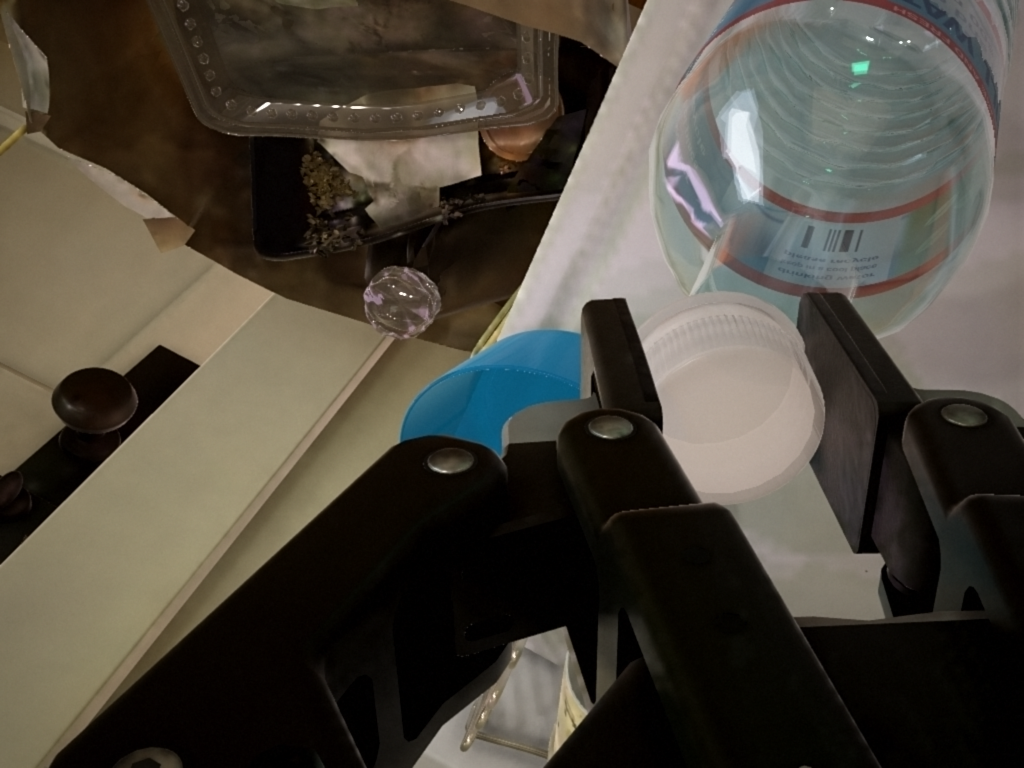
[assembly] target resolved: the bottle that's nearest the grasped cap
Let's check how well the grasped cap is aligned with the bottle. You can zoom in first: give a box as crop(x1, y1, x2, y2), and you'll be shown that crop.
crop(590, 150, 920, 480)
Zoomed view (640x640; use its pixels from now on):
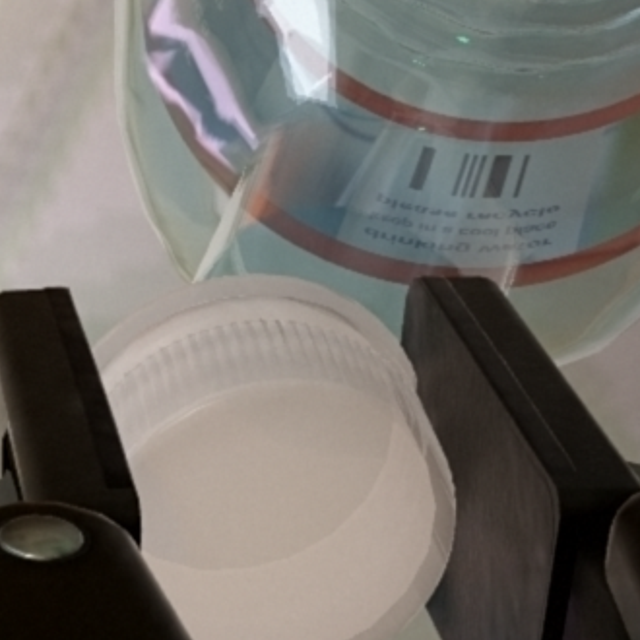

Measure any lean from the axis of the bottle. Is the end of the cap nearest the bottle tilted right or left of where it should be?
left

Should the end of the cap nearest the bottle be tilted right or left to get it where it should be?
right

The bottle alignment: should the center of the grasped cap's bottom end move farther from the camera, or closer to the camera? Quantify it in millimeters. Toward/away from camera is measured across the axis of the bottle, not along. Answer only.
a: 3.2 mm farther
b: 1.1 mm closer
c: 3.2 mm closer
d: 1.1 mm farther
b

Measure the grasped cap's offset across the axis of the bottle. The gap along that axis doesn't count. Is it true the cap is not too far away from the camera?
No

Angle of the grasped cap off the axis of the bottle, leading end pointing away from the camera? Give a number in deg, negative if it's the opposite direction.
+12

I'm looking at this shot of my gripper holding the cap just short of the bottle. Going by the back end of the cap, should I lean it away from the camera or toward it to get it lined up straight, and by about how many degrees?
Away from the camera, 12°

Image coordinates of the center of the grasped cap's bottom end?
(236, 439)

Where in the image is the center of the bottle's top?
(334, 339)

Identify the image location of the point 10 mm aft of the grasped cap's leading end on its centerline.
(260, 508)

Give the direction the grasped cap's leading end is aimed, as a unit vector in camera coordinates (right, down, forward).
[-0.02, -0.51, 0.86]

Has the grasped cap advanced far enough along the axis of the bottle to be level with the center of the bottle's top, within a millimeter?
No

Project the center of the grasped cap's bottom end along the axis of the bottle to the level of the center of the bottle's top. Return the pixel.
(280, 331)

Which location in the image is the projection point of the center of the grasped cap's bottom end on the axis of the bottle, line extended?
(293, 449)

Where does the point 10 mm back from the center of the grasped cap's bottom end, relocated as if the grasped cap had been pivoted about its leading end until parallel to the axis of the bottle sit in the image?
(204, 517)
